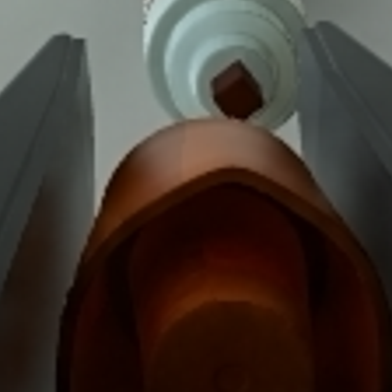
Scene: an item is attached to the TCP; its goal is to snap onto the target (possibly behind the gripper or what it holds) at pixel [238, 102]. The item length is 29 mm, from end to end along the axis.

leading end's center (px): (211,225)
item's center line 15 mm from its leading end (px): (219,297)
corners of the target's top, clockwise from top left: (210,100), (240,74), (267,103), (237,129)
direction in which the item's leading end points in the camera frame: [-0.04, -0.18, 0.98]

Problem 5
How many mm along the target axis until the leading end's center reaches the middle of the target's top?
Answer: Hard to tell when looking along the axis: roughly 31 to 49 mm. A side view would help.
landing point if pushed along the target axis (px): (196,87)
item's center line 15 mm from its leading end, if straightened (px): (219,297)
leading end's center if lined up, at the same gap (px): (267,244)

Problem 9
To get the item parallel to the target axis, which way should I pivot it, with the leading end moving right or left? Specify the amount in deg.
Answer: 0°

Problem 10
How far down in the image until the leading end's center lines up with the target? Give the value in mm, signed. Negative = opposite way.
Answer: +1.4

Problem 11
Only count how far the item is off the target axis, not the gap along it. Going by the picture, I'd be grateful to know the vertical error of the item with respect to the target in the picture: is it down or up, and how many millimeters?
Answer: Up, 1.4 mm

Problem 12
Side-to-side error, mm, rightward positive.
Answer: -3.8 mm

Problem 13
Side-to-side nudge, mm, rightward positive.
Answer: 3.8 mm
